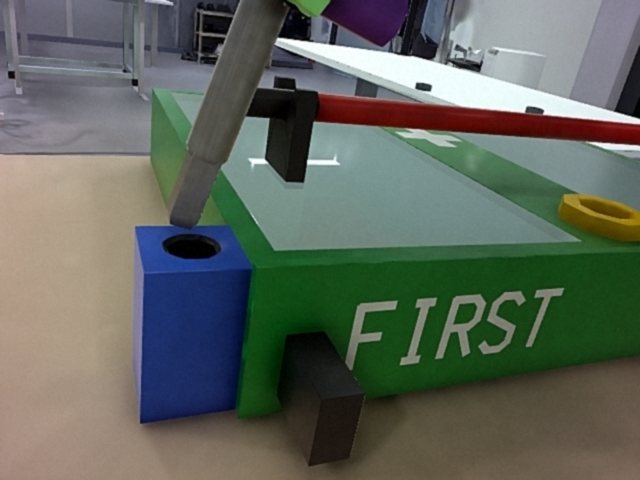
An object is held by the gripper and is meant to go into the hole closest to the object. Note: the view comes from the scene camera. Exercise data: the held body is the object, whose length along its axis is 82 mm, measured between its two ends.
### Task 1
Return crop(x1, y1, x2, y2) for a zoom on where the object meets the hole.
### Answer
crop(130, 110, 300, 280)
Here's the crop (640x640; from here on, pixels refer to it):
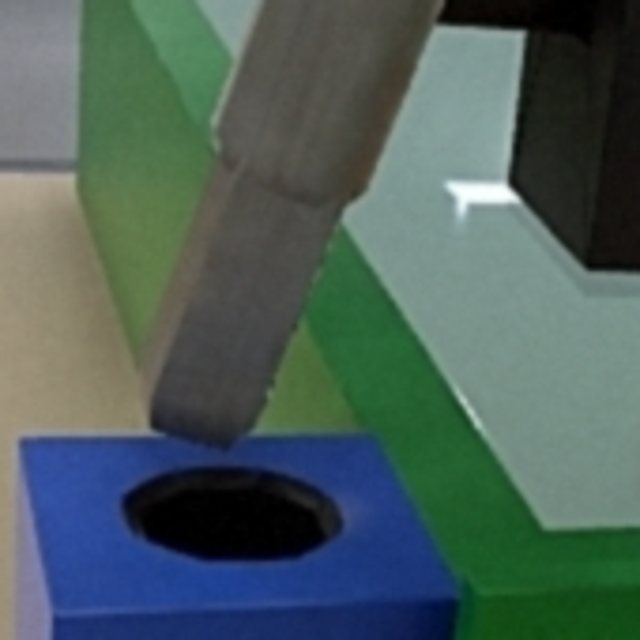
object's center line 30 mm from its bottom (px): (329, 54)
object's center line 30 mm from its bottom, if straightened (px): (205, 27)
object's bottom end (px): (183, 426)
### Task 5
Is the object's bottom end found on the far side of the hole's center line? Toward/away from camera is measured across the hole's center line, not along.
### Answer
yes
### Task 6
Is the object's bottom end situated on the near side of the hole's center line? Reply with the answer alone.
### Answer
no
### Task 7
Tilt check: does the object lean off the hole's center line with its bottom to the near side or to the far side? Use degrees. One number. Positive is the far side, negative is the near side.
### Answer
-3
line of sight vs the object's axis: 70°
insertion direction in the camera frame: [-0.16, 0.90, 0.40]
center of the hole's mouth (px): (233, 512)
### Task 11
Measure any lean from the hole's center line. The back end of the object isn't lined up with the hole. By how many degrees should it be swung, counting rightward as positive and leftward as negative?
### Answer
-17°
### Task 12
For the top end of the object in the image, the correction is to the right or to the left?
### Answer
left
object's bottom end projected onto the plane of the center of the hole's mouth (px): (180, 476)
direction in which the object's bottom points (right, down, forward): [-0.42, 0.87, 0.27]
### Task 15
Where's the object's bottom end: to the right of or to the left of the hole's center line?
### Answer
left
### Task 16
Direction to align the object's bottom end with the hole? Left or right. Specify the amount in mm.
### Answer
right, 4 mm
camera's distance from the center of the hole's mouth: 15.1 cm
